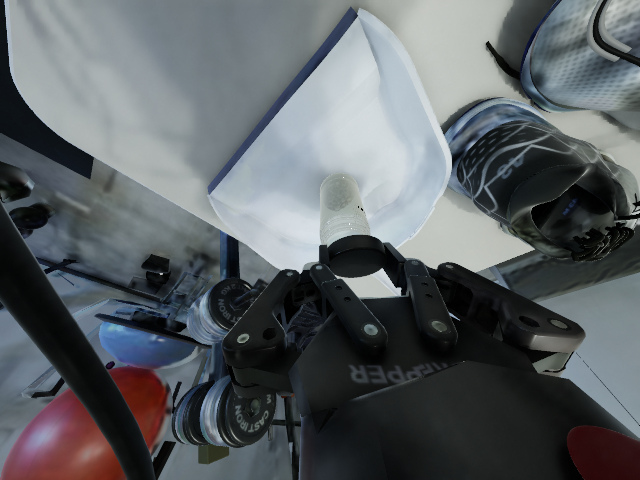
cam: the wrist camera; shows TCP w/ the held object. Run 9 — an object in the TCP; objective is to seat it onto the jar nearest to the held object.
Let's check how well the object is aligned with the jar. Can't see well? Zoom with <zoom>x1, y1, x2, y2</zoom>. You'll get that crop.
<zoom>290, 190, 410, 310</zoom>
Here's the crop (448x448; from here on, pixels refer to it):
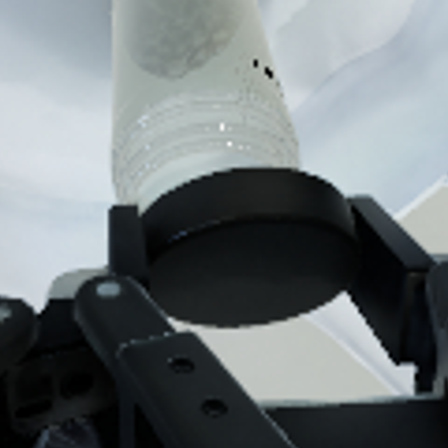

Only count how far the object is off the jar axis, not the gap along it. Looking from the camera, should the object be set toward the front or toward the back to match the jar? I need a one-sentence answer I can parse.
It should be set toward the front.

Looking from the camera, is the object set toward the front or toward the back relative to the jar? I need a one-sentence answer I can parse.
It is set toward the back.

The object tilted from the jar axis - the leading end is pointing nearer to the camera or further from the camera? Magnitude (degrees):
10 degrees nearer

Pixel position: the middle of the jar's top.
(210, 212)

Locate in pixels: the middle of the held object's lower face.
(240, 231)

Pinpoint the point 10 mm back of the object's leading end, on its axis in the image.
(246, 269)

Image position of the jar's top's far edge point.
(220, 270)

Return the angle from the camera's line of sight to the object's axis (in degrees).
58

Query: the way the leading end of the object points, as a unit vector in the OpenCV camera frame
[-0.03, -0.80, 0.60]

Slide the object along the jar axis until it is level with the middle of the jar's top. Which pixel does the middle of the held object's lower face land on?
(237, 215)
